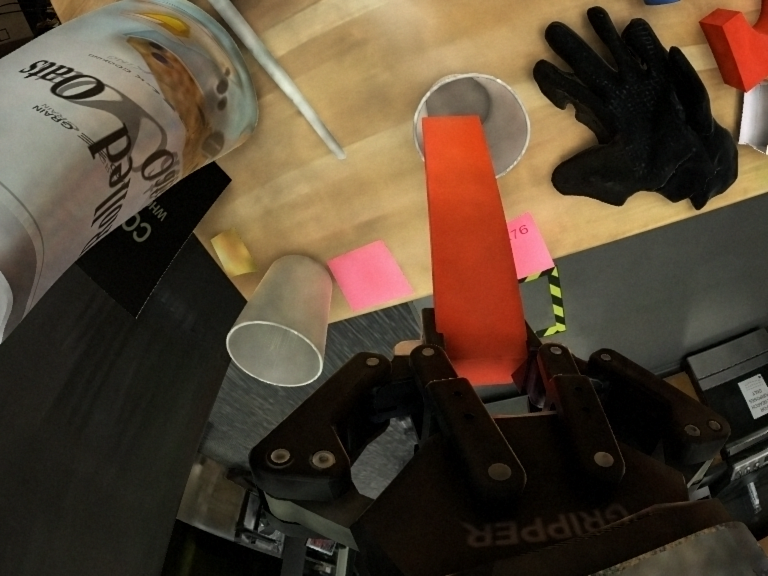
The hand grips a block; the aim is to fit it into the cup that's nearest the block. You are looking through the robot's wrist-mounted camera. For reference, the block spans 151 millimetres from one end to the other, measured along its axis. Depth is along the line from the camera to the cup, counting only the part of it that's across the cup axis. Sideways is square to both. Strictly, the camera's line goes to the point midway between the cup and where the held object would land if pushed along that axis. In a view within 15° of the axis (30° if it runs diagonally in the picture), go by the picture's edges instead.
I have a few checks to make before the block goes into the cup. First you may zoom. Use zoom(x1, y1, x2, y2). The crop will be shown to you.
zoom(250, 0, 570, 320)
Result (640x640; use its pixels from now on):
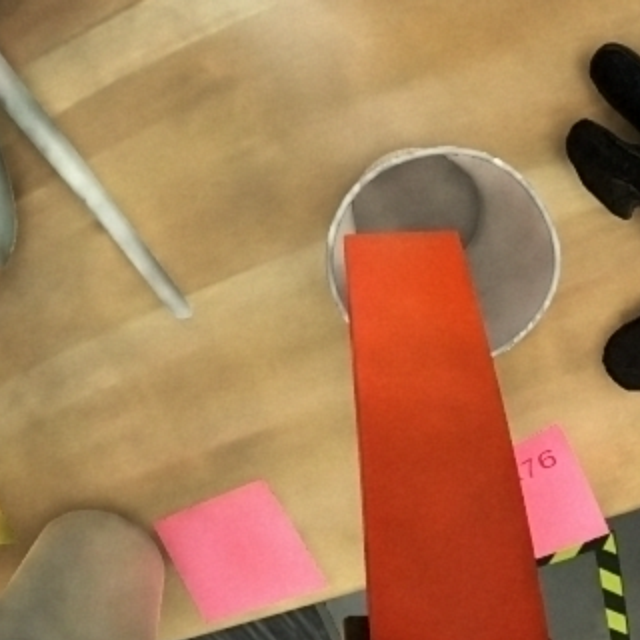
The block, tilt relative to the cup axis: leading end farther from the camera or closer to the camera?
Closer
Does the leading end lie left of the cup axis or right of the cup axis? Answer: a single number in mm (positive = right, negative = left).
-15.6
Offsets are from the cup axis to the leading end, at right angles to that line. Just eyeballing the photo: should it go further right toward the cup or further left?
It should go further right.
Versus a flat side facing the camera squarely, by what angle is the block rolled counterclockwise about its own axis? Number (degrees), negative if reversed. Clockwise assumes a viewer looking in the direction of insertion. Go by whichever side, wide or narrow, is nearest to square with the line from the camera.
-8
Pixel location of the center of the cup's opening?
(446, 263)
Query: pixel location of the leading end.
(400, 277)
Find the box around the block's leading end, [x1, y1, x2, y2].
[342, 229, 457, 323]
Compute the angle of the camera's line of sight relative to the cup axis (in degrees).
18
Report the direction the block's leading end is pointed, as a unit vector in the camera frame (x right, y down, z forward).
[0.02, -0.87, 0.50]
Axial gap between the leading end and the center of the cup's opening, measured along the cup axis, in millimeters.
8.3 mm
